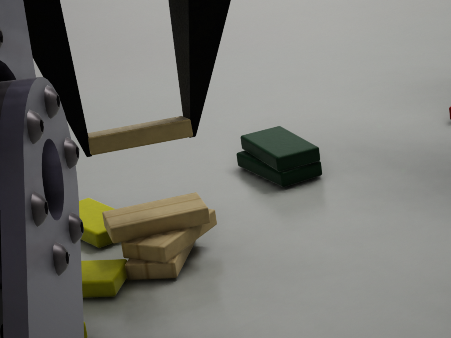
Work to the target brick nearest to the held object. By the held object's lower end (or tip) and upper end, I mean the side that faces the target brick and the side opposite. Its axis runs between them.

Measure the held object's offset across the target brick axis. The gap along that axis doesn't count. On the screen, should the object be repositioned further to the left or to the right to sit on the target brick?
It should be repositioned further to the right.
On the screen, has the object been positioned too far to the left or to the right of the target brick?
It has been positioned too far to the left.
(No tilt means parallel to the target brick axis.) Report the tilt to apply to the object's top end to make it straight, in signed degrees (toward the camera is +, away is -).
+11.7°
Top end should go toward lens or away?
toward
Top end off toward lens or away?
away
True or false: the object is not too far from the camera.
True
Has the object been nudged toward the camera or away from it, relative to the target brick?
Toward it
